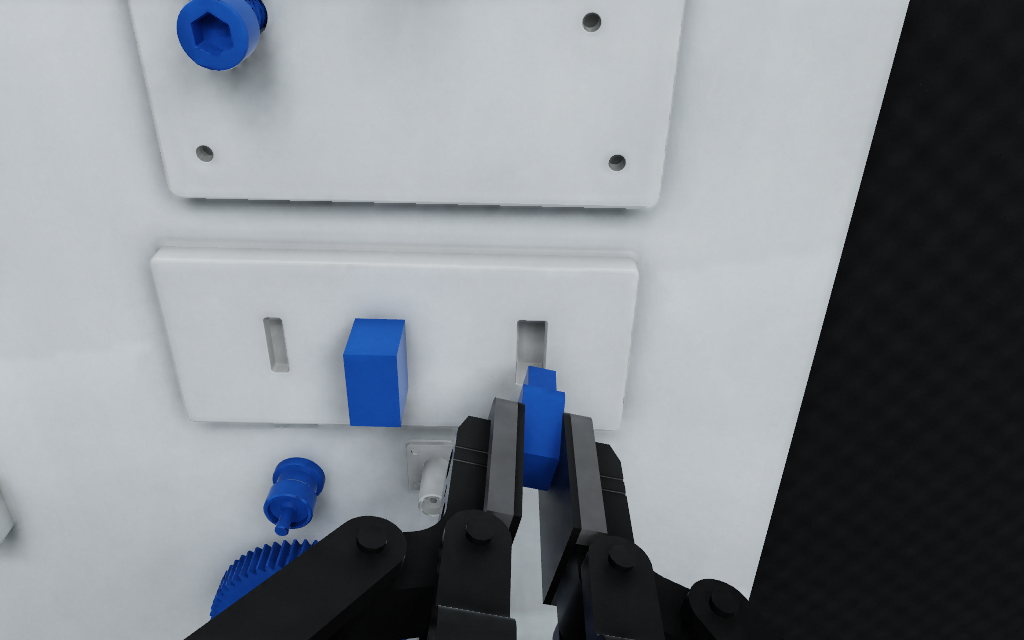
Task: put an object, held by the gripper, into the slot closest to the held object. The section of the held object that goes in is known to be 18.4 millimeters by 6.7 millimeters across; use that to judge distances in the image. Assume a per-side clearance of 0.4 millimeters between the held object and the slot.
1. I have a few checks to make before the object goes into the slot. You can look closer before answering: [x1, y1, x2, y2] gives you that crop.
[410, 260, 620, 470]
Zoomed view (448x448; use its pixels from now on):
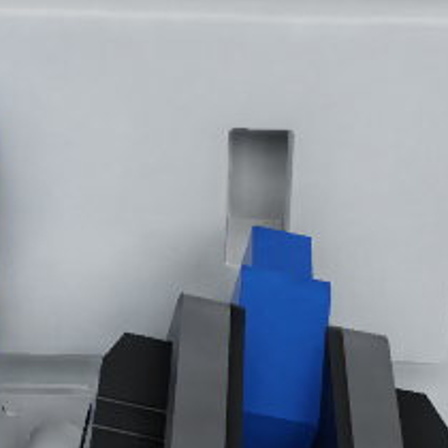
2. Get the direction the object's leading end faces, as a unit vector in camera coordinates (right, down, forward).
[0.02, -0.54, 0.84]
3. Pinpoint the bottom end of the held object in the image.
(262,294)
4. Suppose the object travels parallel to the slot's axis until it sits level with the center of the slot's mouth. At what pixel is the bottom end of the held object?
(260,234)
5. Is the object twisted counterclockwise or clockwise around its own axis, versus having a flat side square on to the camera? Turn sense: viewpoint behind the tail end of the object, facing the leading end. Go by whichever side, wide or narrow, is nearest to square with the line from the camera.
clockwise
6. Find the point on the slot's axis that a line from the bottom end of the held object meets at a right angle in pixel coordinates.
(260,259)
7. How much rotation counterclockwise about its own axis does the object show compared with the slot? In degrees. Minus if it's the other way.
-13
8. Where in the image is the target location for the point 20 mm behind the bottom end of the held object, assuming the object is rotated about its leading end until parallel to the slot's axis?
(265,411)
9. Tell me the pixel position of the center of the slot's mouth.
(259,199)
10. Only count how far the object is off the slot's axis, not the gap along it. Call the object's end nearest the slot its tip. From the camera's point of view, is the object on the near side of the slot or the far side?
The far side.
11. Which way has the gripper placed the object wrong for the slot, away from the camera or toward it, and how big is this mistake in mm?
Away from the camera, 5.0 mm.
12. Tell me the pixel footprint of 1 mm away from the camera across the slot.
7.0
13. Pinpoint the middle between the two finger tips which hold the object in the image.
(260,422)
